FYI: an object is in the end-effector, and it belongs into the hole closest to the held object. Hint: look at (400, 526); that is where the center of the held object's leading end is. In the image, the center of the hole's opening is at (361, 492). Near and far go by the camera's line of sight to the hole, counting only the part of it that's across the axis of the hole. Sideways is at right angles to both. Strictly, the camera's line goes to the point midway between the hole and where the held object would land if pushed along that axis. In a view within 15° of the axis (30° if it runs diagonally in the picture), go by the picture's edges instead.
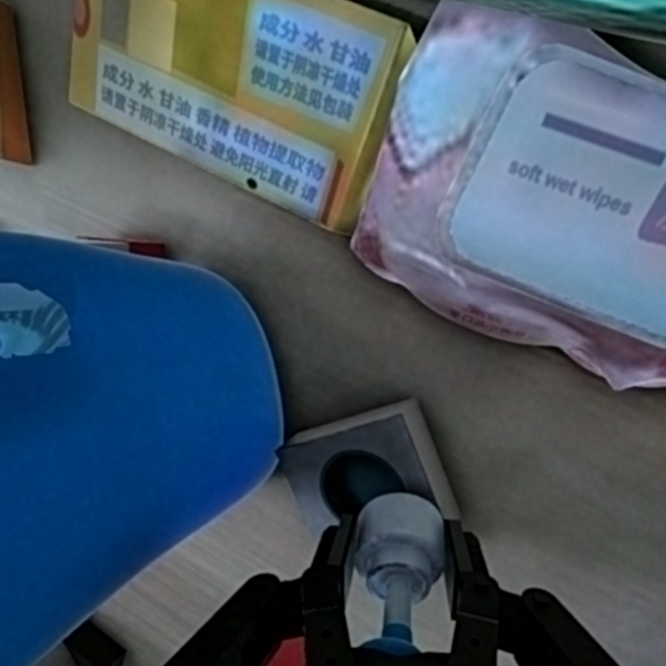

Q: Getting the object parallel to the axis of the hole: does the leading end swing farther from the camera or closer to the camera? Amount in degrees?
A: 1° farther
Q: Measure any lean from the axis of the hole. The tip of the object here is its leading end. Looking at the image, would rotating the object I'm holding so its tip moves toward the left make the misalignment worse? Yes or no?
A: Yes
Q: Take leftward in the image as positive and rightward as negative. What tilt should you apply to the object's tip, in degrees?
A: -18°
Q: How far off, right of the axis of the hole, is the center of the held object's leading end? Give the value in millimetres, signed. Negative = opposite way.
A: 24.0
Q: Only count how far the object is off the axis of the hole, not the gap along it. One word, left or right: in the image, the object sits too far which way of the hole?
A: right
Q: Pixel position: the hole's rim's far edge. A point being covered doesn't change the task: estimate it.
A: (345, 521)
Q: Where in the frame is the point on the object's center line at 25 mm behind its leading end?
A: (399, 570)
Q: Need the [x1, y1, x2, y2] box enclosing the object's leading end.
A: [357, 492, 443, 556]
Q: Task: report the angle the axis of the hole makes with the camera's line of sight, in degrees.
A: 37
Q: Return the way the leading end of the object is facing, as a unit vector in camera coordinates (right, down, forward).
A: [0.06, -0.46, 0.89]
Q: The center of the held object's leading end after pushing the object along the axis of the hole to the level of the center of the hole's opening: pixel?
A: (404, 518)
